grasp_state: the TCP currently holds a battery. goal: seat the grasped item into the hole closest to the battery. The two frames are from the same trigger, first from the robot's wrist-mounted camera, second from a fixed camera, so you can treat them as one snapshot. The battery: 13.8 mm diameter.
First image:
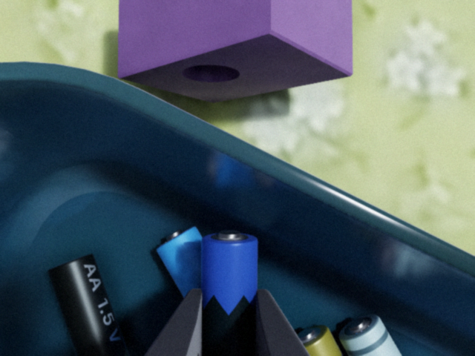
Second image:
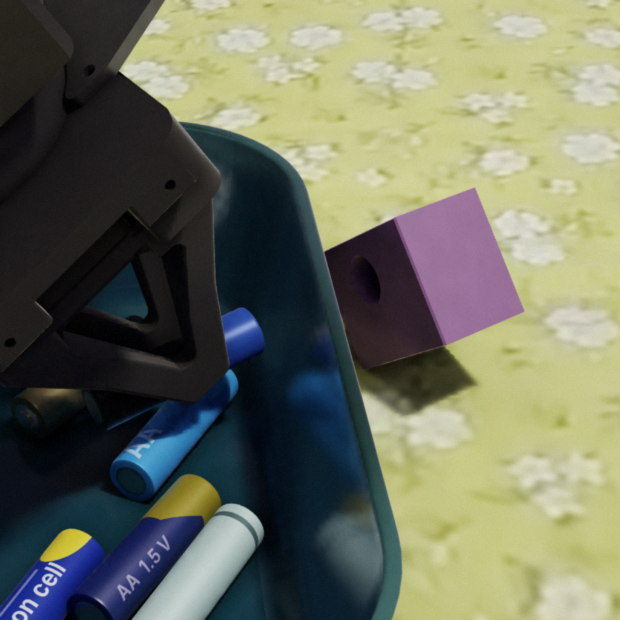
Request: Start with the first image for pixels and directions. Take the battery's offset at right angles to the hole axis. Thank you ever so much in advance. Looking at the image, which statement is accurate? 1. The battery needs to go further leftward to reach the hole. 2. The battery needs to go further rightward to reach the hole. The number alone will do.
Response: 1
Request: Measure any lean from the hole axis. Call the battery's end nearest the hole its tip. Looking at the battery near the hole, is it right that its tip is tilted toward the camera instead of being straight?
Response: Yes
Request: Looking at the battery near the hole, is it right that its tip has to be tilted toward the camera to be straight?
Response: No
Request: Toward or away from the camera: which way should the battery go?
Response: Away from the camera
